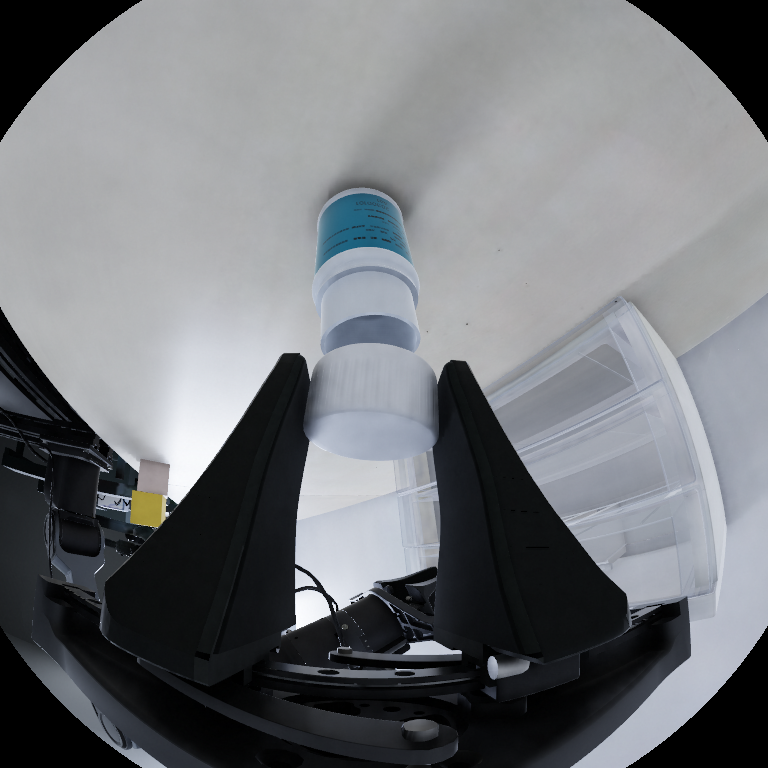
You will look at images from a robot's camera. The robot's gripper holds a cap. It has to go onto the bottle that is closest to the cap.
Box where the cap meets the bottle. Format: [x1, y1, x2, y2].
[280, 290, 480, 490]
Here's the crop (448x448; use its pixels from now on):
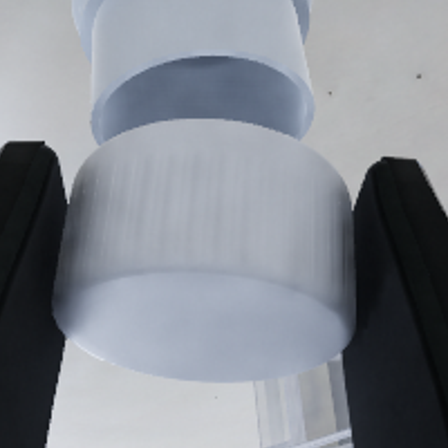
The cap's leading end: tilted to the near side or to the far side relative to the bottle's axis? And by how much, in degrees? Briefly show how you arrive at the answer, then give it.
If it were straight, the cap would be seen about 62° from end-on
It's seen about 57° from end-on
Its back end leans 62 - 57 = 5° to the near side, so its leading end points to the far side
So: Far side, 5°
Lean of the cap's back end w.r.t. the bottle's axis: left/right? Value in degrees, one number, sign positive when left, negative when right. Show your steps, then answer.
Leading end at [211, 206]
10 mm back along its center line: [206, 275]
If it were straight, that would be at [218, 278]
The difference has a component of 11.5 px left
At about 8.23 px/mm, that's 11.5 / 8.23 = 1.4 mm
Its back end leans asin(1.4 / 10) = 8° that way, so its leading end points right
So: +8
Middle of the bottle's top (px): [203, 123]
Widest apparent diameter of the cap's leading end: 279 px
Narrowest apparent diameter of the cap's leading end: 153 px
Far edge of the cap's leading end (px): [216, 271]
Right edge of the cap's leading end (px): [350, 209]
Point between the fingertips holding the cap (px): [210, 213]
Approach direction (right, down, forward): [-0.10, -0.88, 0.46]
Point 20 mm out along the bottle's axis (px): [216, 256]
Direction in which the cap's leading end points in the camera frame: [0.04, -0.84, 0.54]
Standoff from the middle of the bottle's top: 12.8 mm
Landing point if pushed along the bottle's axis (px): [203, 124]
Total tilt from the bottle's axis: 9°
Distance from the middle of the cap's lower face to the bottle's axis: 0.4 mm
